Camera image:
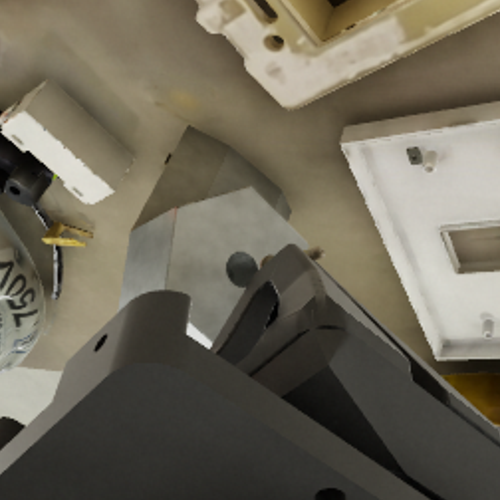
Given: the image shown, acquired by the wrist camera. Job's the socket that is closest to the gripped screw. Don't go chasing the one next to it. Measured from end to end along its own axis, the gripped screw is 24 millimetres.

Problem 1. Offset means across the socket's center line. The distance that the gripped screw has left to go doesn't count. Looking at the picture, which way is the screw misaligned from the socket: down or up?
Down

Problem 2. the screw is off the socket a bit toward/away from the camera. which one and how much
toward, 2.8 mm

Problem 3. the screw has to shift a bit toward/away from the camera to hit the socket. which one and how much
away, 2.8 mm

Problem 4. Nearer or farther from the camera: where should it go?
farther
